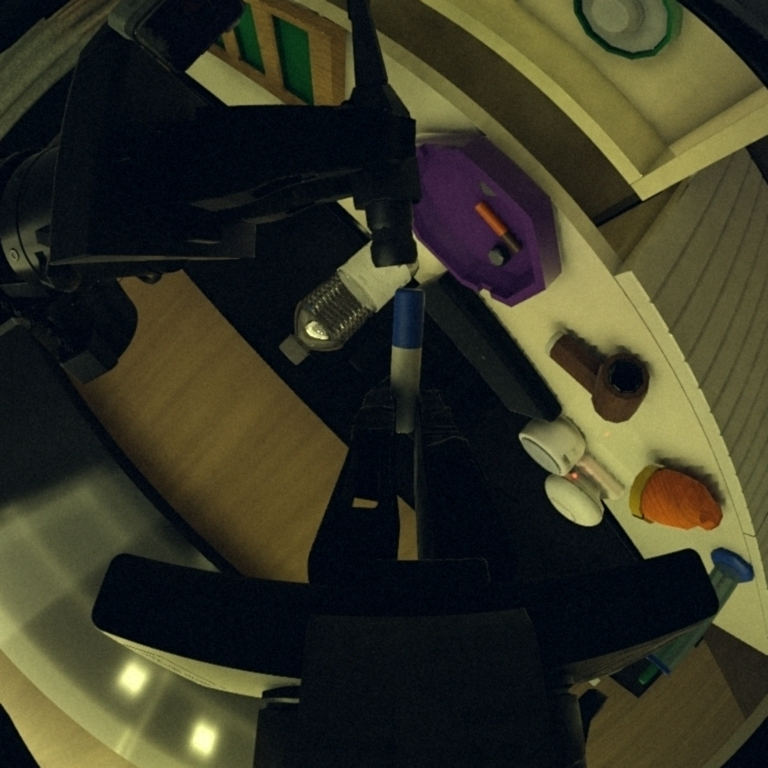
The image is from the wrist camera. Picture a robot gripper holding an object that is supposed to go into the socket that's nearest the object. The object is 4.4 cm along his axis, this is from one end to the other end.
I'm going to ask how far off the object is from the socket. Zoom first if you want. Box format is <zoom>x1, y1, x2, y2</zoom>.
<zoom>340, 250, 500, 410</zoom>
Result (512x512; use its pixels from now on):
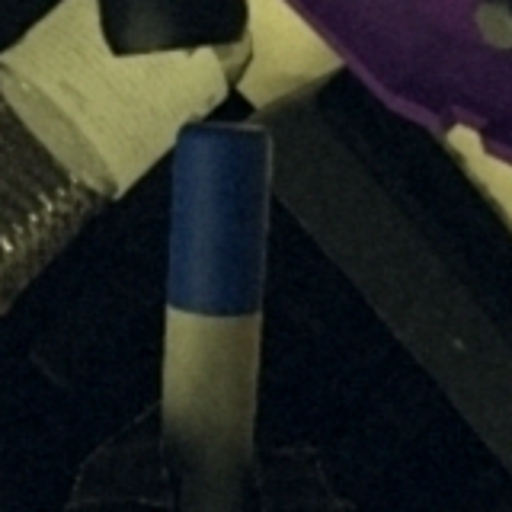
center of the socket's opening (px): (178, 48)
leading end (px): (224, 125)
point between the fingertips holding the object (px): (202, 454)
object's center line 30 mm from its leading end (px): (206, 436)
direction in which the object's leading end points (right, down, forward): [0.04, -0.95, -0.32]
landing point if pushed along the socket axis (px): (214, 44)
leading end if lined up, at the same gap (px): (188, 126)
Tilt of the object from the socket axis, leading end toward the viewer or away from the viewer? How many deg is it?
toward, 0.7°
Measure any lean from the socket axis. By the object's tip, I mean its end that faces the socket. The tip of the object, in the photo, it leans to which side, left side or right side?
right
